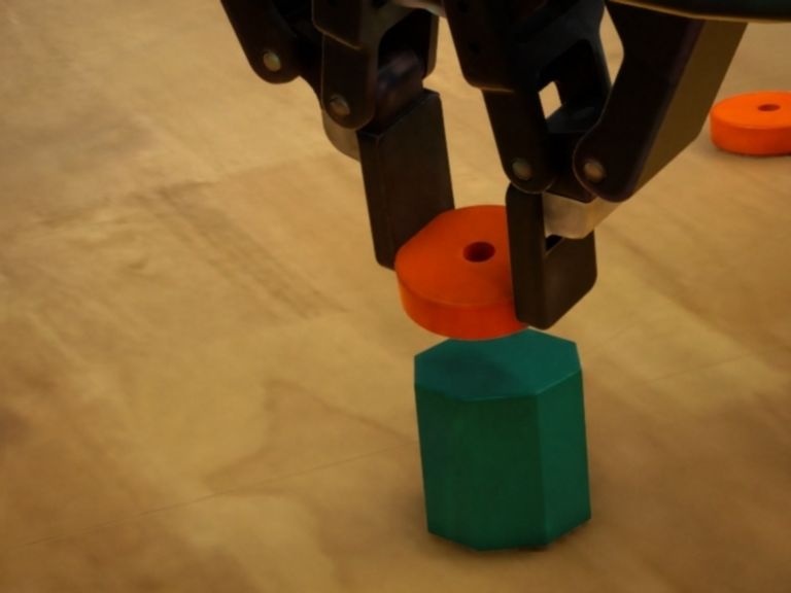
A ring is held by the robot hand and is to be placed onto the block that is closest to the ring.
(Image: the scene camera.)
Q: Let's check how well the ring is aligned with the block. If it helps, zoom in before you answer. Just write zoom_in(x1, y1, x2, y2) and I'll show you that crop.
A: zoom_in(320, 170, 620, 470)
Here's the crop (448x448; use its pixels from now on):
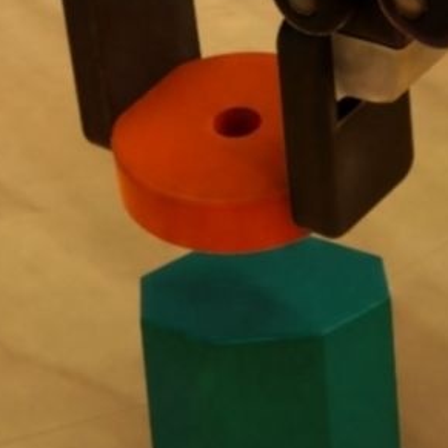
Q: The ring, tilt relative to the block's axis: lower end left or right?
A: Right
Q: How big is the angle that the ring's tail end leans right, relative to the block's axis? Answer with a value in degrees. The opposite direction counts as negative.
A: -2
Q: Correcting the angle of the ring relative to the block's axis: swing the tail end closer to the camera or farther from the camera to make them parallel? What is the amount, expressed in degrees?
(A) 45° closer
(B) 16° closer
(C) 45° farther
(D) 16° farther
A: D
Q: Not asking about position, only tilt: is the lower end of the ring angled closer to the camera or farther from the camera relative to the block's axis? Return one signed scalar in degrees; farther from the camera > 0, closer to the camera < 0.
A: +16
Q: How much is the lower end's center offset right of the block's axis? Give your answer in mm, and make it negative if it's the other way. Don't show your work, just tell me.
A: -1.8
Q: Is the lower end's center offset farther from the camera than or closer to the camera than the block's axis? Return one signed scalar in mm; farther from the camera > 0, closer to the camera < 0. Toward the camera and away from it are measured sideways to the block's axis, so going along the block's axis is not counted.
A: +0.7
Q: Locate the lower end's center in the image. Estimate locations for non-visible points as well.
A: (242, 176)
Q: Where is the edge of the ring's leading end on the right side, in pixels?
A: (367, 162)
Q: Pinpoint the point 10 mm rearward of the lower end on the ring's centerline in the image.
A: (235, 123)
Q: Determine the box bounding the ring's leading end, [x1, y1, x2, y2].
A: [119, 101, 367, 256]
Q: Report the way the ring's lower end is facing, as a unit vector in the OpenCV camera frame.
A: [0.13, 0.78, 0.61]
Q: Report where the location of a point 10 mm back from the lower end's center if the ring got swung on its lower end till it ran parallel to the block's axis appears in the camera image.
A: (237, 114)
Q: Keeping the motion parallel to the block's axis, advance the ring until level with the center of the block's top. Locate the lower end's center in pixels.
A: (251, 284)
